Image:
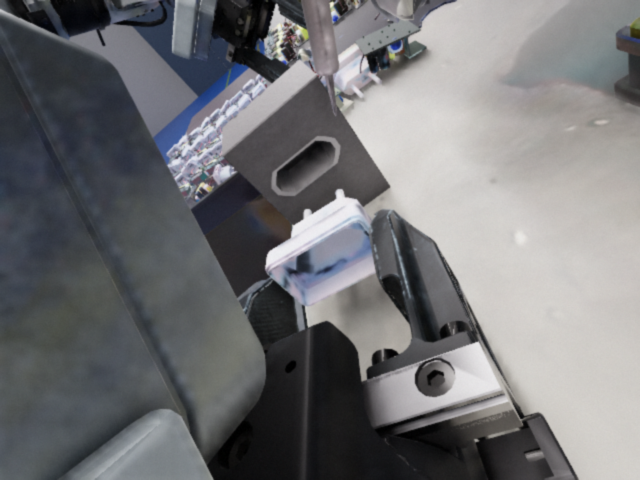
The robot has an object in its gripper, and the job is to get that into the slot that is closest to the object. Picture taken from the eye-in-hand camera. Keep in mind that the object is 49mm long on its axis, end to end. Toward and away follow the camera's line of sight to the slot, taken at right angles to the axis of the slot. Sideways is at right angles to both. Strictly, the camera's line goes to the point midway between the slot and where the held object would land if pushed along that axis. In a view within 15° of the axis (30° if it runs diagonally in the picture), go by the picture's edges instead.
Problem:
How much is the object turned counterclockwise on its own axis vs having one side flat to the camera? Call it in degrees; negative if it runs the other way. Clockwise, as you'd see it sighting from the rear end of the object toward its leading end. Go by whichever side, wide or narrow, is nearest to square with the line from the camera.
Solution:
+30

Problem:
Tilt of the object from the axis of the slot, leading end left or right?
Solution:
right

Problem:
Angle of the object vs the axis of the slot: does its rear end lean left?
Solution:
yes

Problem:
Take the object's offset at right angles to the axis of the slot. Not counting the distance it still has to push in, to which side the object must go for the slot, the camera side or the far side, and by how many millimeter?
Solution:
To the camera side, 8.6 mm.

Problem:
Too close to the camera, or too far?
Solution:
Too far.

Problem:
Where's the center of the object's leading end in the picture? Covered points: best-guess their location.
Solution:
[323, 200]

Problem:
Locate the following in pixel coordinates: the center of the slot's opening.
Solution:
[305, 167]

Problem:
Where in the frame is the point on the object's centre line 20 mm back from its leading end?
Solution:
[325, 224]

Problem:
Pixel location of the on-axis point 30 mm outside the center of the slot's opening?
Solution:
[317, 194]

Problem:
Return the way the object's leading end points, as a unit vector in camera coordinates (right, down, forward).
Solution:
[-0.05, -0.61, 0.79]

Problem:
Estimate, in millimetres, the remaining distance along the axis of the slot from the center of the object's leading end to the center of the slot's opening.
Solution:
23.7 mm

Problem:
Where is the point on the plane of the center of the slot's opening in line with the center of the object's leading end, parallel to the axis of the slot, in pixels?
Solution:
[313, 179]

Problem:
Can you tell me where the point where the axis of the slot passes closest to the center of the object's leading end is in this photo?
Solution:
[314, 187]
